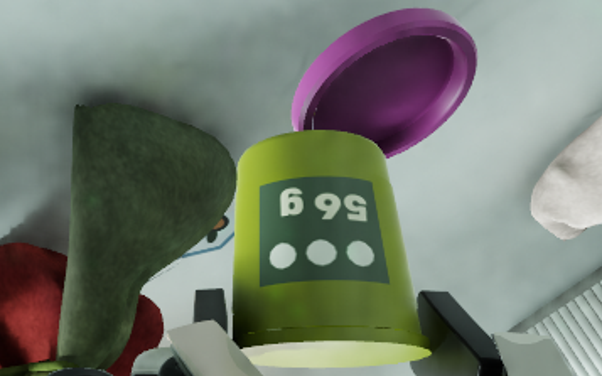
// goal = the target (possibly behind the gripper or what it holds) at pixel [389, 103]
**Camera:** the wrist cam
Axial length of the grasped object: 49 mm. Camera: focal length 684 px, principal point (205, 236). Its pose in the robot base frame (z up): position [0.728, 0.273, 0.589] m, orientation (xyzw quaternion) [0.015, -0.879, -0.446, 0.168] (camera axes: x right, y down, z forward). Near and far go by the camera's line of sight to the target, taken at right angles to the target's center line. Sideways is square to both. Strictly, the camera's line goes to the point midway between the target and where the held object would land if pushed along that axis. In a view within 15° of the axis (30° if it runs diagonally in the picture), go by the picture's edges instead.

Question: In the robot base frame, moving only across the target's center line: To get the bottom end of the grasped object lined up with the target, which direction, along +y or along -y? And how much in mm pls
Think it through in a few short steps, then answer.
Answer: Move right ≈ 24.4 mm, along [-0.78, -0.63, 0.00]
Move to the far side ≈ 8.4 mm, along [-0.63, 0.78, 0.00]
y: 24.4 × -0.63 + 8.4 × 0.78 = -8.8 mm
Answer: -y, 8.8 mm
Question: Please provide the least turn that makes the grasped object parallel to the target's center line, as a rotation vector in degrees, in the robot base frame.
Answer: [20, -13, 0]
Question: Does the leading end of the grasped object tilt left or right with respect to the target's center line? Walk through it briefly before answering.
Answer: Leading end at (310, 161)
30 mm back along its center line: (314, 275)
If it were straight, that would be at (357, 256)
The difference has a component of 49.1 px left
At about 4.26 px/mm, that's 49.1 / 4.26 = 11.5 mm
Its tail end leans asin(11.5 / 30) = 23° that way, so its leading end points right
Answer: Right
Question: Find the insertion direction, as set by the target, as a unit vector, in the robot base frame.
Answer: [0.00, 0.00, -1.00]
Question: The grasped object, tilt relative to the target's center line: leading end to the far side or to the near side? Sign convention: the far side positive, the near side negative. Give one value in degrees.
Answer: -8
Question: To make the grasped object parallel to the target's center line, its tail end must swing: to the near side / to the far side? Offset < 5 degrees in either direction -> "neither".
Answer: Near side
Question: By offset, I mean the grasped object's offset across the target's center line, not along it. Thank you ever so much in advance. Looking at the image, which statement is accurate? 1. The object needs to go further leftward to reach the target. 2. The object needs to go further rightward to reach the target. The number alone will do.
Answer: 2
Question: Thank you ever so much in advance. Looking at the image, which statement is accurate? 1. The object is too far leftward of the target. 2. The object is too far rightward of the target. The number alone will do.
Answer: 1
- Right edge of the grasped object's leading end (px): (384, 148)
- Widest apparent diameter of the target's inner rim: 168 px
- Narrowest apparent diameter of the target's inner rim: 95 px
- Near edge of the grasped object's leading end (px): (283, 132)
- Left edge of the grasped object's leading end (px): (242, 172)
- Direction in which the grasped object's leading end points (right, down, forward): [0.01, -0.95, 0.30]
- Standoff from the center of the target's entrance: 9.6 mm
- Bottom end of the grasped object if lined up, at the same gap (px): (405, 128)
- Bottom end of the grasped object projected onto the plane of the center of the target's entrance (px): (296, 134)
